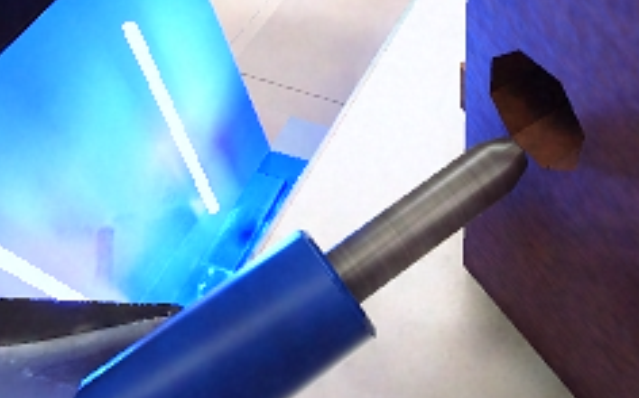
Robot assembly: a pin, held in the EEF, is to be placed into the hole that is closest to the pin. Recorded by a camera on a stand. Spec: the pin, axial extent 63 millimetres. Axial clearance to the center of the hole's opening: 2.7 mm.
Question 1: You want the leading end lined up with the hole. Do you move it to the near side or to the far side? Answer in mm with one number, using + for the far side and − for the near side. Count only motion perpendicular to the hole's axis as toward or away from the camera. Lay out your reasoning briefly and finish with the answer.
Leading end at (516, 150), hole at (532, 112)
Gap along the axis ≈ 2.7 mm
Pushed straight in, it lands at (532, 141)
Its miss has a component of 15.8 px to the far side
Scale that way ≈ 3.71 px/mm
Offset = 15.8 / 3.71 = 4.3 mm
So: -4.3
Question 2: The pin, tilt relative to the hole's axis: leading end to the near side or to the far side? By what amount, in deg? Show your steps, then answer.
If it were straight, the pin would be seen about 64° from end-on
It's seen about 70° from end-on
Its tail end leans 70 - 64 = 6° to the far side, so its leading end points to the near side
So: 6° to the near side
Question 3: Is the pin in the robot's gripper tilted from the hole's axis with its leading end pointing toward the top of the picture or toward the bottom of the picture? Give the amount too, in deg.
4° up
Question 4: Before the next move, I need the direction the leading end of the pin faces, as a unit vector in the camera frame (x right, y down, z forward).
[0.81, -0.57, 0.15]
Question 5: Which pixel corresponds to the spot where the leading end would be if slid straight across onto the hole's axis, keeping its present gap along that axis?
(516, 122)
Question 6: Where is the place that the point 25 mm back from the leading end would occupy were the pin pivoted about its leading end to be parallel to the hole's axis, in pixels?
(362, 246)
